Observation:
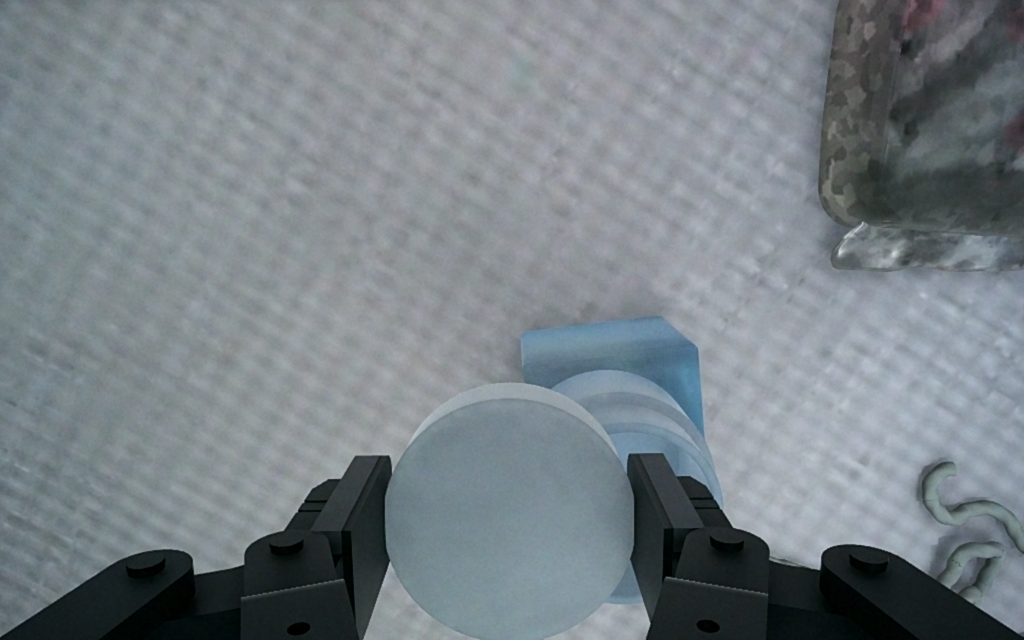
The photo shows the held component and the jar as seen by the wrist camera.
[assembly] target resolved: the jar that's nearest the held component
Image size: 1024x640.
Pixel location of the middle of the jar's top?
(627, 516)
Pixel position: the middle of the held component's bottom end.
(510, 493)
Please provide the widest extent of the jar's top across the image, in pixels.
196
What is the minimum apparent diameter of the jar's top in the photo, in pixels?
179
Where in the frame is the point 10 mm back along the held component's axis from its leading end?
(509, 509)
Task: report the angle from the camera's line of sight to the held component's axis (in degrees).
19
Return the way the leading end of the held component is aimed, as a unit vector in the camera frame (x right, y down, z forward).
[0.02, -0.11, 0.99]
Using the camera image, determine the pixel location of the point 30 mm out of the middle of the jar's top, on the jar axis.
(652, 585)
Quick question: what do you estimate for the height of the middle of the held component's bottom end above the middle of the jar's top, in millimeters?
5.5
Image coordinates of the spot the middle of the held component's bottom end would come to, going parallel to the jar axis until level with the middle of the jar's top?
(510, 483)
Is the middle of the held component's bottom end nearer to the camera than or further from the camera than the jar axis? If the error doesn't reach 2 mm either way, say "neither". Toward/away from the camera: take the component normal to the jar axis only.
nearer
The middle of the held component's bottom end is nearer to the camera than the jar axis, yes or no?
yes
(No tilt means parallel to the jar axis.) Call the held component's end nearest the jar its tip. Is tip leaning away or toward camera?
away
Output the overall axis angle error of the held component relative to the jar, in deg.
4
